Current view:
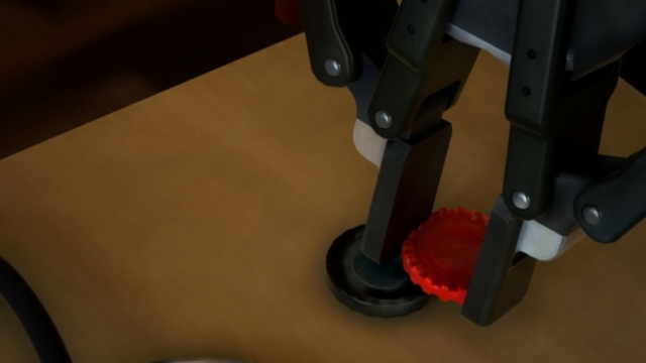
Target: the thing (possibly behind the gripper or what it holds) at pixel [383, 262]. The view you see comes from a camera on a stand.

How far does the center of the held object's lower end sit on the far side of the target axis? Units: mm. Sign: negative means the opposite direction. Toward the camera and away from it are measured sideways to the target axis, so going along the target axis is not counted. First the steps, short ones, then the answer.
Bottom at [459, 261], target at [383, 262]
Gap along the axis ≈ 7.5 mm
Pushed straight on, it lands at [456, 280]
Its miss has a component of 6.0 px towards the camera
Scale that way ≈ 2.63 px/mm
Offset = 6.0 / 2.63 = 2.3 mm
=> -2.3

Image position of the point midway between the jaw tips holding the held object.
[441, 277]

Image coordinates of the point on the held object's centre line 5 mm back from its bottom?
[462, 248]

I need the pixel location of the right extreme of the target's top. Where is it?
[440, 271]
